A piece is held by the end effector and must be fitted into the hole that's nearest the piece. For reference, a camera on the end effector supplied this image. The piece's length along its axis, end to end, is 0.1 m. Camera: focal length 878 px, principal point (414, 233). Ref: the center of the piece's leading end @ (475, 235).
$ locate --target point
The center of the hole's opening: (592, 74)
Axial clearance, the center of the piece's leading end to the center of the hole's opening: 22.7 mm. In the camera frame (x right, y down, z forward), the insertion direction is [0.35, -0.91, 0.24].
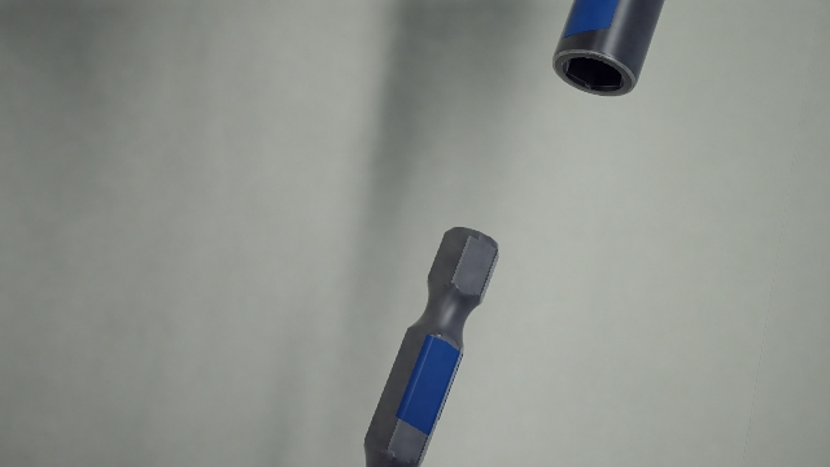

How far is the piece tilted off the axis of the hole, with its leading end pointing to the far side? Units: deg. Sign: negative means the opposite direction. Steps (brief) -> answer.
Leading end at (475, 235)
20 mm back along its center line: (411, 403)
If it were straight, that would be at (413, 403)
The difference has a component of 0.2 px to the far side
At about 0.63 px/mm, that's 0.2 / 0.63 = 0.3 mm
Its rear end leans asin(0.3 / 20) = 1° that way, so its leading end points to the near side
Answer: -1
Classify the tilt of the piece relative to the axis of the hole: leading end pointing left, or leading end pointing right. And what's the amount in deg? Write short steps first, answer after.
Leading end at (475, 235)
20 mm back along its center line: (411, 403)
If it were straight, that would be at (413, 403)
The difference has a component of 1.8 px left
At about 9.25 px/mm, that's 1.8 / 9.25 = 0.2 mm
Its rear end leans asin(0.2 / 20) = 1° that way, so its leading end points right
Answer: 1° right
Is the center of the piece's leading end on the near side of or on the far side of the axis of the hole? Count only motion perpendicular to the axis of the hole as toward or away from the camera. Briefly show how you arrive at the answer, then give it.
Leading end at (475, 235), hole at (592, 74)
Gap along the axis ≈ 22.7 mm
Pushed straight in, it lands at (539, 63)
Its miss has a component of 6.2 px to the far side
Scale that way ≈ 3.91 px/mm
Offset = 6.2 / 3.91 = 1.6 mm
Answer: Far side
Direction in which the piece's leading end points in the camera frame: [0.36, -0.91, 0.22]
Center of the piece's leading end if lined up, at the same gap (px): (530, 251)
